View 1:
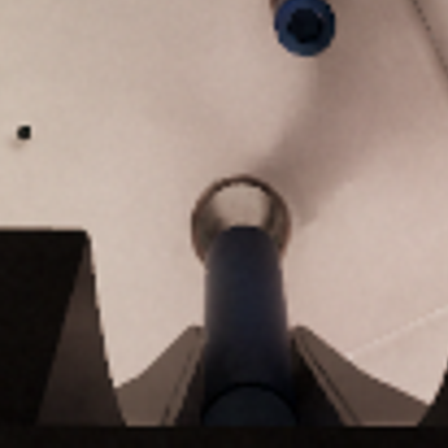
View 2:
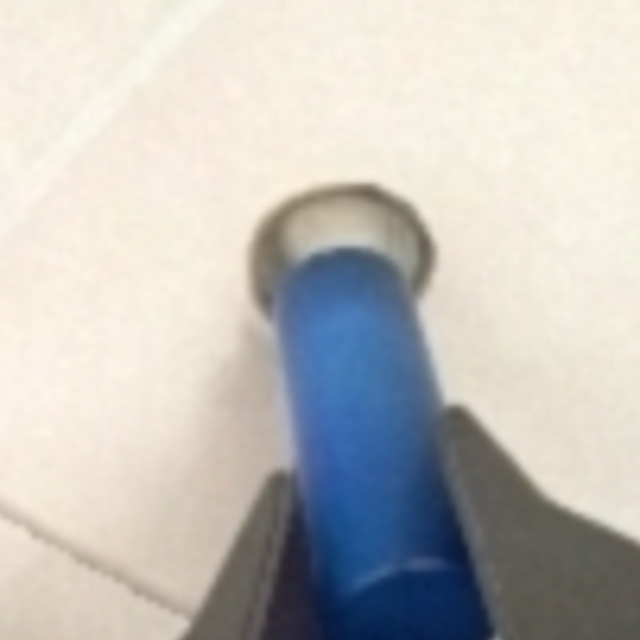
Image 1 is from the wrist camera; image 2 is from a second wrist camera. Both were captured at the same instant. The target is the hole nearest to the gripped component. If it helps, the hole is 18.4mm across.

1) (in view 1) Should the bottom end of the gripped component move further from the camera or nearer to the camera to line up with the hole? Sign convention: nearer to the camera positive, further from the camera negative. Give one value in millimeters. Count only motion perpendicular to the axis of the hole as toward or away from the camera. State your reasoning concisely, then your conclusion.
View 1: leading end at x=243, y=263, hole at x=241, y=228
View 2: leading end at x=342, y=304, hole at x=339, y=265
Let g be the gap along the axis, d the offset away from view 1's camera, and s the offset to the right in view 1
s ≈ 0.1 mm
In view 1 it looks 6.1 mm out along the axis: 0.41 g + 0.91 d = 6.1
In view 2 it looks 4.4 mm out along the axis: 0.55 g - 0.81 d + 0.2 s = 4.4
Solving: g = 10.7 mm, d = 1.9 mm
=> 1.9

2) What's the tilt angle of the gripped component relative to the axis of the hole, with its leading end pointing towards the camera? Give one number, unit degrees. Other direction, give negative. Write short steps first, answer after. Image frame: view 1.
If it were straight, the gripped component would be seen about 26° from end-on
It's seen about 26° from end-on
Its rear end leans 26 - 26 = 0°
=> 0

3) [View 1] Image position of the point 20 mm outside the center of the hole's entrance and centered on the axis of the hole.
x=243, y=277

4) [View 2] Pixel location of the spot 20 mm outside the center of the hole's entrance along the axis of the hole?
x=361, y=367

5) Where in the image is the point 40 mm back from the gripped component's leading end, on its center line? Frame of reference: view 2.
x=397, y=555

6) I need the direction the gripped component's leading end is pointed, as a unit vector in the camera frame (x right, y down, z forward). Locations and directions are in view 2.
[-0.12, -0.64, 0.76]

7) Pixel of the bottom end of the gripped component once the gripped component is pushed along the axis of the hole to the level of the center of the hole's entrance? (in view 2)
x=331, y=253

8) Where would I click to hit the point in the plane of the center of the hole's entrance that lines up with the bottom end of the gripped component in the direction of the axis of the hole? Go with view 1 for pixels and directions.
x=242, y=237
